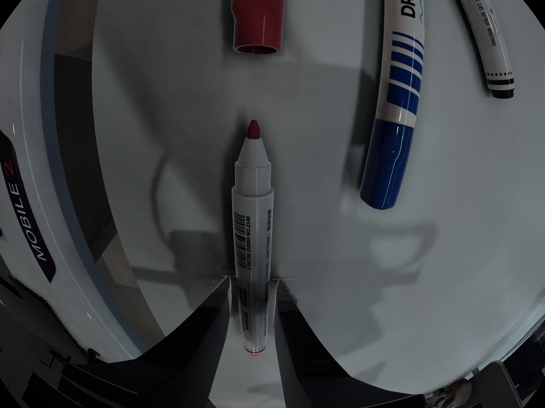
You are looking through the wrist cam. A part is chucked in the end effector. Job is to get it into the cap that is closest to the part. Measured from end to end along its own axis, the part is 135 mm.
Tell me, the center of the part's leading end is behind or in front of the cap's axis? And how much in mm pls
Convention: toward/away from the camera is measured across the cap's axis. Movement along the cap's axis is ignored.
in front, 1.8 mm
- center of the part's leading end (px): [253, 119]
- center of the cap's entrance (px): [256, 50]
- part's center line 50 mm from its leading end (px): [252, 249]
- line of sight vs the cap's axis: 77 degrees
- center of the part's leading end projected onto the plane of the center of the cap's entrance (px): [258, 48]
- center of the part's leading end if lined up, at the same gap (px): [253, 119]
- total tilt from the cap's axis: 1 degree
